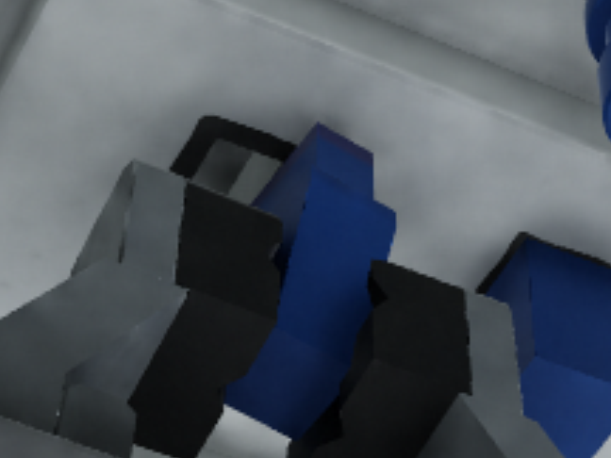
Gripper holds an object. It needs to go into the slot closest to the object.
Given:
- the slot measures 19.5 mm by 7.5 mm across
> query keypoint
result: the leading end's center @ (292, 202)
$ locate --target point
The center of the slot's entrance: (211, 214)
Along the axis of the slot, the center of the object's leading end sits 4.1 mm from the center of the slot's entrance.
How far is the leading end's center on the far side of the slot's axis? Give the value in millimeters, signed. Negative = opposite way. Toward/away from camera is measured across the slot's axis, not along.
-6.3
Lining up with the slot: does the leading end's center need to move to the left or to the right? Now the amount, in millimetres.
left, 8.0 mm
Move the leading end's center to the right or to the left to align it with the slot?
left
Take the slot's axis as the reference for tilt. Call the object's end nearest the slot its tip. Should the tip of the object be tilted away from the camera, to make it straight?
No
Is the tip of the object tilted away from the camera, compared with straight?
Yes
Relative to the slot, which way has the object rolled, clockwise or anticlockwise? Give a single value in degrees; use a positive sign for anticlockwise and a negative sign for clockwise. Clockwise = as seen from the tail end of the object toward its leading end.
-8.1
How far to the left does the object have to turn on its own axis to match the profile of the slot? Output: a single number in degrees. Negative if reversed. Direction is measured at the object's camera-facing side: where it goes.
8.1
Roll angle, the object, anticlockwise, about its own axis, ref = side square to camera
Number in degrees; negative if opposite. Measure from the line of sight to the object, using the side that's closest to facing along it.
-31.6
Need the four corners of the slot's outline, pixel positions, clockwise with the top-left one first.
(216, 136), (285, 162), (206, 288), (139, 264)
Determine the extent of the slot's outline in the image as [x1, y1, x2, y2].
[139, 136, 285, 288]
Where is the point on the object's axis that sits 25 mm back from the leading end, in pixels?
(284, 373)
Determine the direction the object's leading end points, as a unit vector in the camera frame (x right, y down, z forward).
[-0.01, -0.48, 0.87]
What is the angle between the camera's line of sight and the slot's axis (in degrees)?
42.7°
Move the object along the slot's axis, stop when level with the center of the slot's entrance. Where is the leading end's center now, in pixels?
(294, 174)
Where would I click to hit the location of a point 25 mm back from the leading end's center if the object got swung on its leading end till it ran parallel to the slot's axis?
(280, 392)
